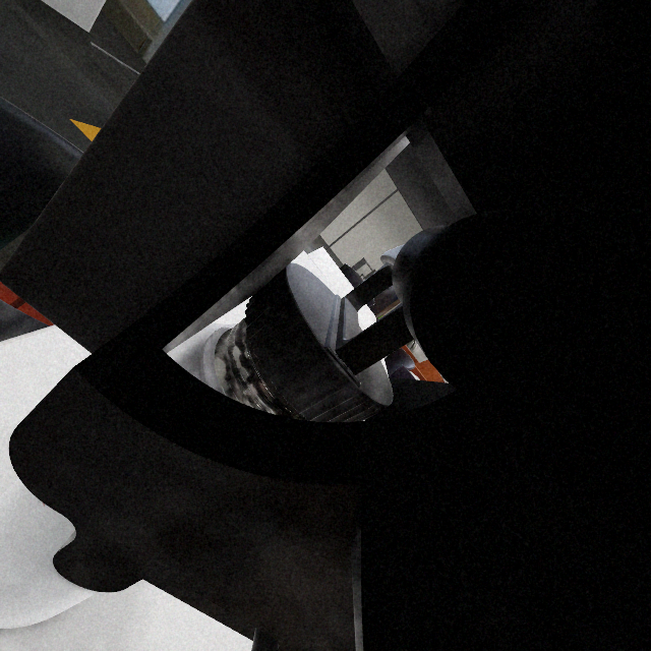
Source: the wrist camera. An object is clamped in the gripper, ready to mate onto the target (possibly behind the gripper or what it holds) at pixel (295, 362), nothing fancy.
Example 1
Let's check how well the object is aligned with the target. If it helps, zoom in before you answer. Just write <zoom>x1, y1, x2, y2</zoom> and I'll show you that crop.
<zoom>180, 210, 440, 470</zoom>
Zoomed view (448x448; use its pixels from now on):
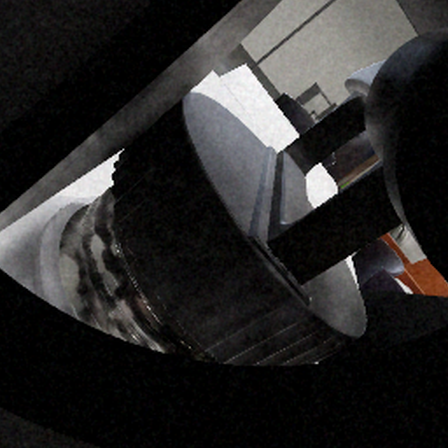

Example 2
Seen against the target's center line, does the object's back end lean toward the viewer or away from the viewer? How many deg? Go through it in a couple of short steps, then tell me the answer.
If it were straight, the object would be seen about 65° from end-on
It's seen about 66° from end-on
Its back end leans 66 - 65 = 1° away from the viewer, so its leading end points toward the viewer
Answer: away, 1 degree

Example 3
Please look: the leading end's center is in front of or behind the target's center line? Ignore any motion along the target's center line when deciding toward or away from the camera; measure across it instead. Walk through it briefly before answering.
Leading end at (215, 253), target at (198, 263)
Gap along the axis ≈ 6.9 mm
Pushed straight on, it lands at (195, 267)
Its miss has a component of 4.7 px toward the viewer
Scale that way ≈ 1.78 px/mm
Offset = 4.7 / 1.78 = 2.6 mm
Answer: in front

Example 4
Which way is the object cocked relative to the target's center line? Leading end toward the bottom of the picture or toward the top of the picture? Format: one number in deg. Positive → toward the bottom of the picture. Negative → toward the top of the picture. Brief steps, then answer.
Leading end at (215, 253)
30 mm back along its center line: (310, 184)
If it were straight, that would be at (311, 185)
The difference has a component of 0.7 px toward the top of the picture
At about 4.26 px/mm, that's 0.7 / 4.26 = 0.2 mm
Its back end leans asin(0.2 / 30) = 0° that way
Answer: 0

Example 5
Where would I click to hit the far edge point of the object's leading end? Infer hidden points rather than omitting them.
(249, 228)

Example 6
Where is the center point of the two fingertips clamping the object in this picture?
(246, 210)

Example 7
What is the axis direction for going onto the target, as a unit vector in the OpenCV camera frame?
[-0.77, 0.57, 0.29]

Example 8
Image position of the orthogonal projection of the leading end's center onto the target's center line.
(217, 249)
